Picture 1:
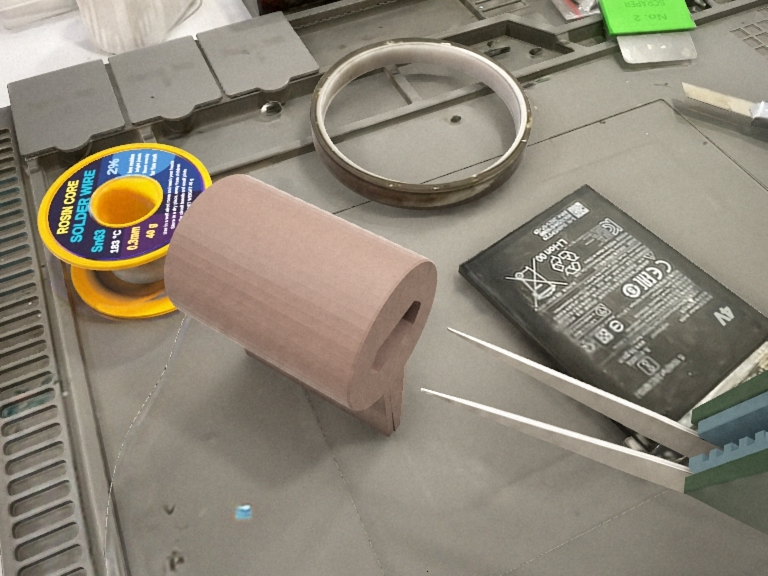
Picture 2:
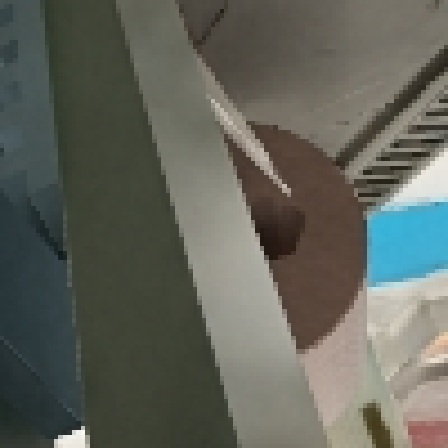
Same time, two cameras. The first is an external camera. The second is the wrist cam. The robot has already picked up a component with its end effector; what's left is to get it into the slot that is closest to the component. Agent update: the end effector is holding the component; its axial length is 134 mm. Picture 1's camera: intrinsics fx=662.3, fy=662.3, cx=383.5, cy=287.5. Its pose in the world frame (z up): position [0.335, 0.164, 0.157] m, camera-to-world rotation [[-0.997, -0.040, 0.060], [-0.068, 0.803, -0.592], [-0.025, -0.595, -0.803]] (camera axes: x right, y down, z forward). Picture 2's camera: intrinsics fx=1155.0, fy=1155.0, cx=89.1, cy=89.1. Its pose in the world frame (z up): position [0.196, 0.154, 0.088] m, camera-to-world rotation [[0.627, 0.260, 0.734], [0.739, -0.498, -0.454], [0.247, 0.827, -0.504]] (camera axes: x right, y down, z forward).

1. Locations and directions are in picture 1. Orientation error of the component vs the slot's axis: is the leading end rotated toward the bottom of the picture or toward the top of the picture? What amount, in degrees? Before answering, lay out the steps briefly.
Leading end at [434, 357]
50 mm back along its center line: [646, 444]
If it were straight, that would be at [646, 467]
The difference has a component of 20.9 px toward the top of the picture
At about 4.71 px/mm, that's 20.9 / 4.71 = 4.4 mm
Its rear end leans asin(4.4 / 50) = 5° that way, so its leading end points toward the bottom of the picture
Answer: Down, 5°
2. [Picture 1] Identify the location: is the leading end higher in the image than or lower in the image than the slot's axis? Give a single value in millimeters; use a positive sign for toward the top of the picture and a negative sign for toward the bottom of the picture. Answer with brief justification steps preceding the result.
Leading end at [434, 357], slot at [396, 336]
Gap along the axis ≈ 10.4 mm
Pushed straight in, it lands at [396, 337]
Its miss has a component of 1.0 px toward the bottom of the picture
Scale that way ≈ 4.24 px/mm
Offset = 1.0 / 4.24 = 0.2 mm
Answer: -0.2
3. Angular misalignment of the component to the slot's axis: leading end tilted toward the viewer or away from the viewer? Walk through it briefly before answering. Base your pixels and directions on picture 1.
If it were straight, the component would be seen about 77° from end-on
It's seen about 88° from end-on
Its rear end leans 88 - 77 = 11° away from the viewer, so its leading end points toward the viewer
Answer: Toward
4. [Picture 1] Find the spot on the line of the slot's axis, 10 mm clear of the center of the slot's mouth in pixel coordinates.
[433, 355]
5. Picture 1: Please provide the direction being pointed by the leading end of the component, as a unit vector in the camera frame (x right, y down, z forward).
[-0.92, -0.37, 0.15]
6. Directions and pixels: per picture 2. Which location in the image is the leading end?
[224, 210]
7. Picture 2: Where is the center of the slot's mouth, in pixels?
[231, 239]
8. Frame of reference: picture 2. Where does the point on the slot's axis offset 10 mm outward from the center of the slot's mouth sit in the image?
[225, 214]
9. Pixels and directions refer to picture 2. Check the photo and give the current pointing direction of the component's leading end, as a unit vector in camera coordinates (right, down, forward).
[0.38, 0.50, 0.78]
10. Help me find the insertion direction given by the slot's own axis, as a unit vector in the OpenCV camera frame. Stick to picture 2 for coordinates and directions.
[0.20, 0.47, 0.86]
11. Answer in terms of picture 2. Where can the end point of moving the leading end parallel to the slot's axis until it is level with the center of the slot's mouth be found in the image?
[230, 236]
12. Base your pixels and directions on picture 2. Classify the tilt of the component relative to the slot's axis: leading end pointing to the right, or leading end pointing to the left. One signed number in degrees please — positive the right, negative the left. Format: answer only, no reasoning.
+10
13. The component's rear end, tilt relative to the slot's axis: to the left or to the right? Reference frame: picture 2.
Left
